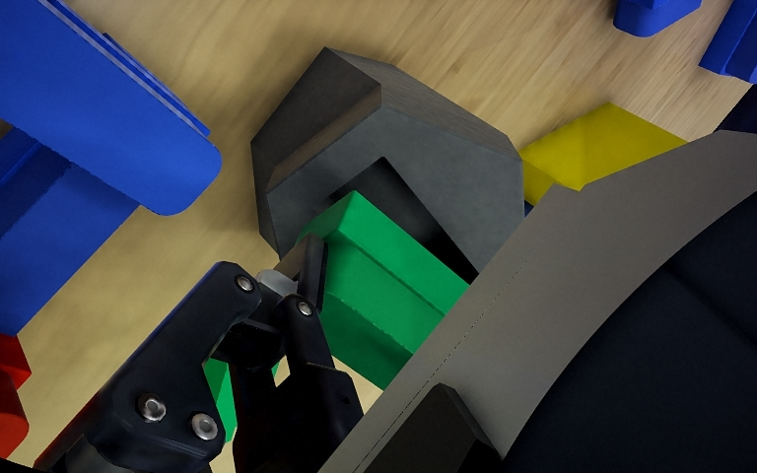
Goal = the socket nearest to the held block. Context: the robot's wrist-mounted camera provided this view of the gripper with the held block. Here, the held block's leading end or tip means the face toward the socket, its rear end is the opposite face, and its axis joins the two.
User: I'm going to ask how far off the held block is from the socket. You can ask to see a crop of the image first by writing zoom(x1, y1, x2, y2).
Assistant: zoom(220, 100, 570, 450)
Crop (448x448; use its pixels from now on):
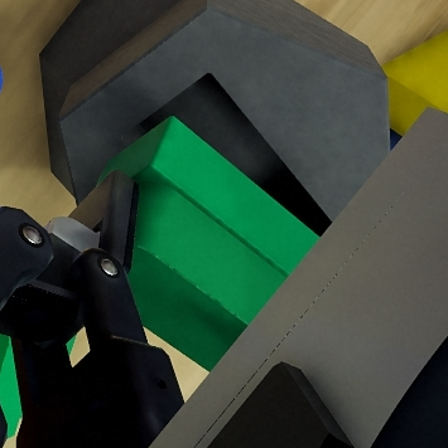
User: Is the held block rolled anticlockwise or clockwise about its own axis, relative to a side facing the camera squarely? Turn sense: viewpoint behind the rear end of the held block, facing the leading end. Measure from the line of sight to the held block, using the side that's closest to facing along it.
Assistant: Clockwise
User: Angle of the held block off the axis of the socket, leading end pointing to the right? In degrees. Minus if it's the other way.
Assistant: 16
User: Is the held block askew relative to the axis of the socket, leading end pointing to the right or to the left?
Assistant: Right
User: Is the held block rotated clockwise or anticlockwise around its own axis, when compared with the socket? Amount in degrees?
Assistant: Anticlockwise, 8°
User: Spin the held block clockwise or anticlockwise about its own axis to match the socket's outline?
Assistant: Clockwise
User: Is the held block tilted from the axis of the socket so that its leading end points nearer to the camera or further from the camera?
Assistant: Nearer
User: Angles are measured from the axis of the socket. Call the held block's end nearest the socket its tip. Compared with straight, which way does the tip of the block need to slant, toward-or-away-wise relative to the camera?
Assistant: Away from the camera
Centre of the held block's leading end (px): (220, 205)
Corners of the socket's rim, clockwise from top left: (119, 138), (209, 71), (338, 229), (251, 284)
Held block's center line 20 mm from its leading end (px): (202, 259)
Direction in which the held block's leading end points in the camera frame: [0.25, -0.70, 0.66]
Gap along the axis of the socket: 13 mm
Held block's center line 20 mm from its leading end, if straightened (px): (222, 241)
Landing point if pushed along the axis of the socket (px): (219, 184)
